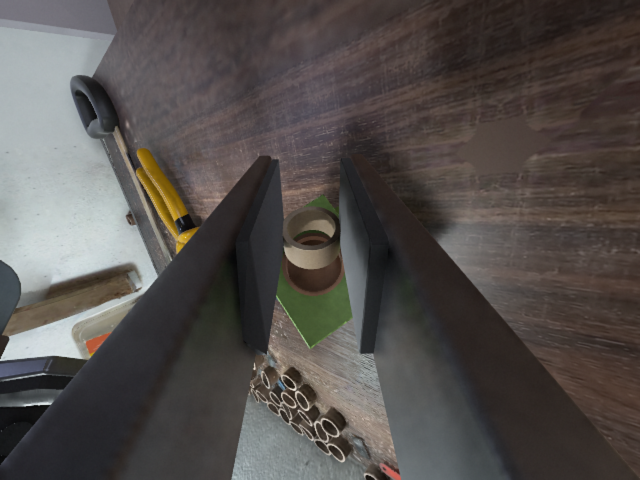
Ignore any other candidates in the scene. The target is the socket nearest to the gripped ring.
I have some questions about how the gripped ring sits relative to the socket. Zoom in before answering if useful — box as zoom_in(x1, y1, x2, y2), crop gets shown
zoom_in(260, 190, 390, 320)
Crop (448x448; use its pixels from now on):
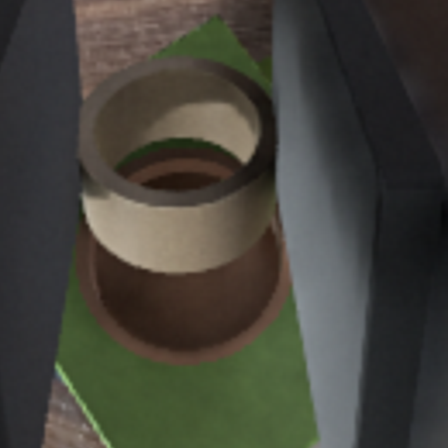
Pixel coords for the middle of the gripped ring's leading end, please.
x=180, y=195
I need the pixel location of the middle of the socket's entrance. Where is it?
x=185, y=252
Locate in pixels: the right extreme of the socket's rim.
x=282, y=252
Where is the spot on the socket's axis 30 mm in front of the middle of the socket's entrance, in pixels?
x=176, y=199
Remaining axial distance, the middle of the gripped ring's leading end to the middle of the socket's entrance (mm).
Unclear from nearly end-on: probably 20 to 34 mm. A look from the side would settle it.
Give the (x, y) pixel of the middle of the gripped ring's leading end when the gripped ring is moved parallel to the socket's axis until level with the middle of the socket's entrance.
x=186, y=240
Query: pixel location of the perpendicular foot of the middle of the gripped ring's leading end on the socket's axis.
x=178, y=209
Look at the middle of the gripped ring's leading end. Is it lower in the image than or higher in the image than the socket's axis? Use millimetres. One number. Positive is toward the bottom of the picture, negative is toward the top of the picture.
-1.6
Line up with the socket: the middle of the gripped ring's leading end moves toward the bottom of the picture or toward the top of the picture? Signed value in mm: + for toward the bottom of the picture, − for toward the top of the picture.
+1.6
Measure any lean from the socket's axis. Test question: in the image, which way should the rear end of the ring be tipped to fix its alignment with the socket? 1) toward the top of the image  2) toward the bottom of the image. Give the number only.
2
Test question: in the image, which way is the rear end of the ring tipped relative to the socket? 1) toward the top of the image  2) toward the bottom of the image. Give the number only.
1
